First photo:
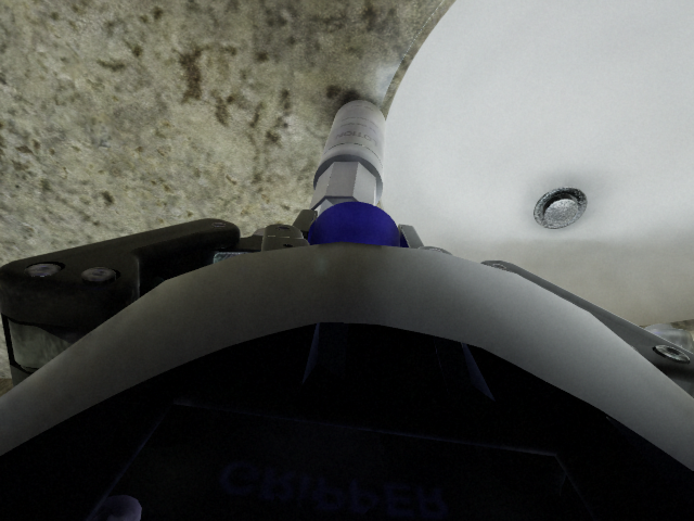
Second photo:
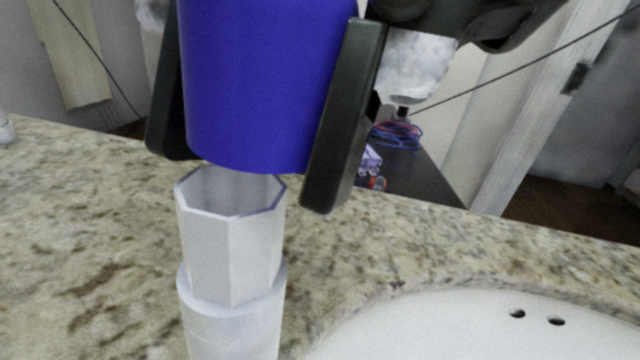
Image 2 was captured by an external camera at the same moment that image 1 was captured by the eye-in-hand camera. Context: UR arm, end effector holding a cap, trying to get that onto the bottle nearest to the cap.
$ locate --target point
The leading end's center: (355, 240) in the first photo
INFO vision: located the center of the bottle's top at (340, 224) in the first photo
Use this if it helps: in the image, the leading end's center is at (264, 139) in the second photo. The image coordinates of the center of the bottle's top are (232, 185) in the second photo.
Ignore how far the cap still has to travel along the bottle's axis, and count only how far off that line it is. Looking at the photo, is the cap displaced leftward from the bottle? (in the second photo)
No
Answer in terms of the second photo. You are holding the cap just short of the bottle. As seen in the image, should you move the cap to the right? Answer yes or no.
No
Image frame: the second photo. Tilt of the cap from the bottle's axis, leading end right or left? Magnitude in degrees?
1 deg left
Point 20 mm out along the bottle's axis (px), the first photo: (335, 252)
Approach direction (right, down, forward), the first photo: [0.09, -0.63, 0.77]
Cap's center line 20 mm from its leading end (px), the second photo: (269, 54)
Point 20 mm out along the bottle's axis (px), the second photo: (231, 115)
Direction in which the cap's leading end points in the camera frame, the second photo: [-0.15, 0.86, 0.49]
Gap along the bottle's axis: 14.8 mm
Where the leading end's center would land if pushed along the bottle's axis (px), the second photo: (262, 187)
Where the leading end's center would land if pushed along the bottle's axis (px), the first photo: (357, 220)
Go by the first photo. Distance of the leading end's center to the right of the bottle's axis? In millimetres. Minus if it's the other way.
7.1
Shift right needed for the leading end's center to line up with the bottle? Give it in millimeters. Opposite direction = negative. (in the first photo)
-7.1
